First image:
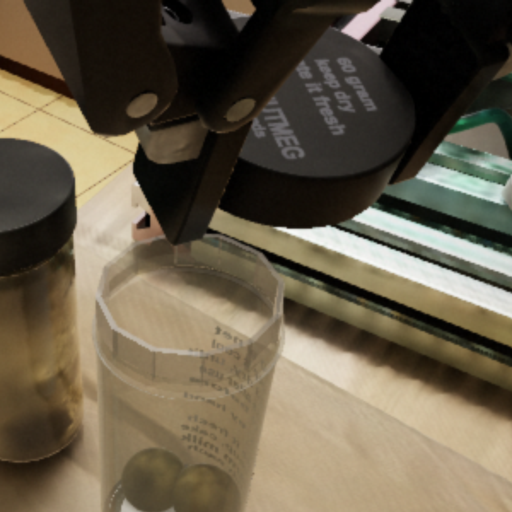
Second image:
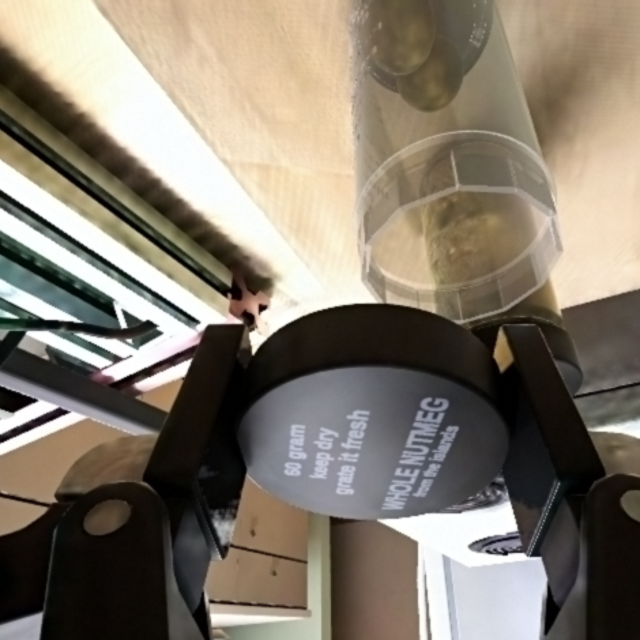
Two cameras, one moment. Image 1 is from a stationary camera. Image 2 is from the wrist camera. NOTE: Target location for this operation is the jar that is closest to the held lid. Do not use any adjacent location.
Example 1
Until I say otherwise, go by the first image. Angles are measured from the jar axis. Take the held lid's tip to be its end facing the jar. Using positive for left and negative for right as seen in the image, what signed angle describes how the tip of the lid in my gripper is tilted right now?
10°
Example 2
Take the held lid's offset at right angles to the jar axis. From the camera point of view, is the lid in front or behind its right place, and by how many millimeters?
Behind, 14.7 mm
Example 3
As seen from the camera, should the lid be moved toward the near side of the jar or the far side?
near
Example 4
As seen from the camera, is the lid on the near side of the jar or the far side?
far
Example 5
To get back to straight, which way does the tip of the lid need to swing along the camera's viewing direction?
Toward the camera
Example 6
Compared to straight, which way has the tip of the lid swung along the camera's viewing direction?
Away from the camera
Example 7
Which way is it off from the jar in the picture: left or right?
Right
